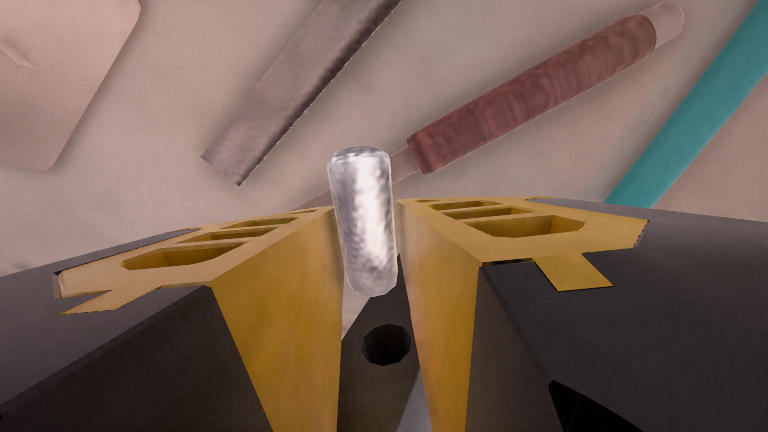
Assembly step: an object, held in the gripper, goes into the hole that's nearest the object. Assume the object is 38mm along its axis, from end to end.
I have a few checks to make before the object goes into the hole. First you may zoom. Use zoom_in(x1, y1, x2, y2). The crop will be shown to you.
zoom_in(260, 50, 640, 430)
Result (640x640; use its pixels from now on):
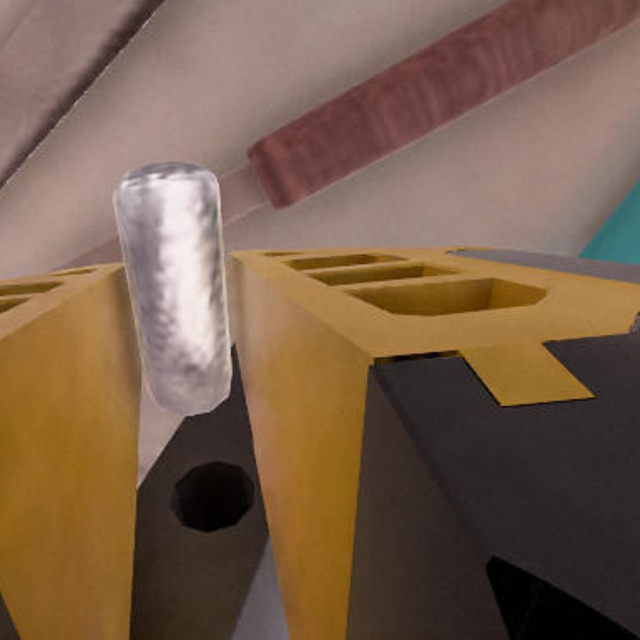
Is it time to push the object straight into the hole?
No. Tilt the object's rear end 4° left and 4° away from the camera, pivoting on its leading end. Shift the object 5 mm toward the camera. Then guide it straight in.
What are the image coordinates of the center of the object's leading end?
[191, 392]
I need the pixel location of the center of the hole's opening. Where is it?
[212, 494]
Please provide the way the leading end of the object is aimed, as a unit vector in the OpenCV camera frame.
[0.08, 0.86, 0.51]
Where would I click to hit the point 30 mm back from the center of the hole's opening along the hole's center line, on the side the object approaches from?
[180, 350]
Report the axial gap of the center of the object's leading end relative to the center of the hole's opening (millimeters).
18 mm
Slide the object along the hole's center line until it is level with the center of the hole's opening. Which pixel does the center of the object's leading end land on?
[208, 471]
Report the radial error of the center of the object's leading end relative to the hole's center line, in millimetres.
5 mm
